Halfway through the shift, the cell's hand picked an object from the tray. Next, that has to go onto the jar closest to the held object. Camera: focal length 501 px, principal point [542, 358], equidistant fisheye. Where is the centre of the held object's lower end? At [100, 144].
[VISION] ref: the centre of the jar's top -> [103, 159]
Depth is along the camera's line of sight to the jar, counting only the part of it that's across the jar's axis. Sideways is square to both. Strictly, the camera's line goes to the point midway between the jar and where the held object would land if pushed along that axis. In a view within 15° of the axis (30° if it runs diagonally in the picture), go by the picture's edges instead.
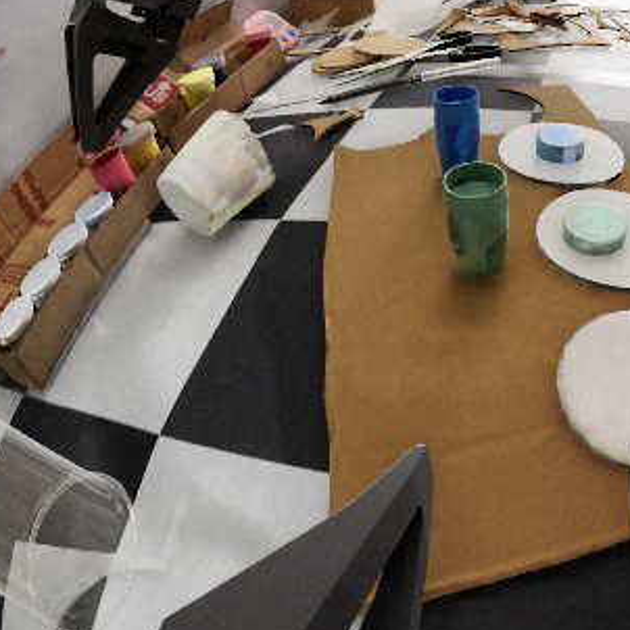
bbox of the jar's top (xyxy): [88, 147, 119, 171]
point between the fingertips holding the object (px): [87, 147]
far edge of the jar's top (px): [101, 154]
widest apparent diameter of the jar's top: 38 px
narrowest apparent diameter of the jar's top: 10 px
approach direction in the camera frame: [-0.04, 0.59, 0.81]
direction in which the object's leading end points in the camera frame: [-0.05, 0.57, 0.82]
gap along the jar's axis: 9.0 mm
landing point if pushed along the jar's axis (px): [105, 156]
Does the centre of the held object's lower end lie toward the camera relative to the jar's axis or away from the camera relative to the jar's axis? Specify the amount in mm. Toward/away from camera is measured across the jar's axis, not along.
Hard to tell from this view: probably between 2.0 mm toward and 19.0 mm away. A closer look or another angle would help.
